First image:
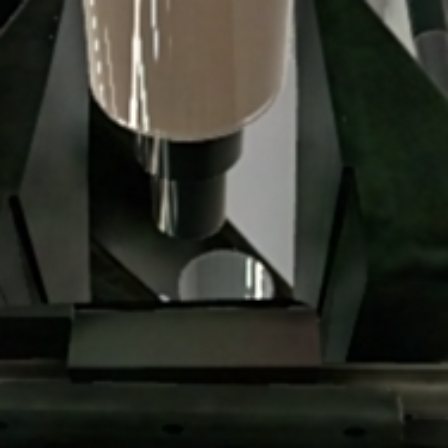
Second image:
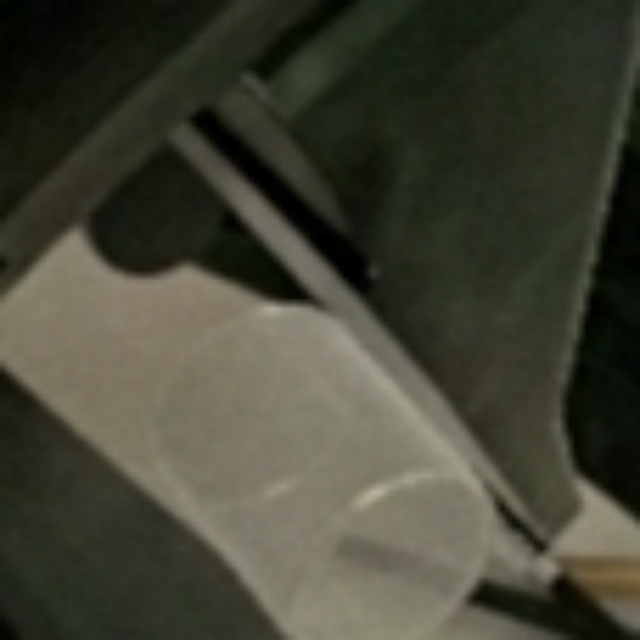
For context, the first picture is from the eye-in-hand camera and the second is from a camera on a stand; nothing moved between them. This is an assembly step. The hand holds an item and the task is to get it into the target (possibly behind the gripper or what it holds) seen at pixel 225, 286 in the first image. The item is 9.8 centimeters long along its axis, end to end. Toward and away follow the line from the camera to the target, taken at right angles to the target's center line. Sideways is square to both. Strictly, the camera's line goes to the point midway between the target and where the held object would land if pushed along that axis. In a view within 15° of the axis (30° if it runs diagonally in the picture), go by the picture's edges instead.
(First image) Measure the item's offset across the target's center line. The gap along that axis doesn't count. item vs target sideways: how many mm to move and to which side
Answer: 8.7 mm, right
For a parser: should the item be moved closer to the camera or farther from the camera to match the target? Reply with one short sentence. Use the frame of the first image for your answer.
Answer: It should be moved farther from the camera.
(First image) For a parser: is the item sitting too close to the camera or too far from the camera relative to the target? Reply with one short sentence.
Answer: It is too close to the camera.
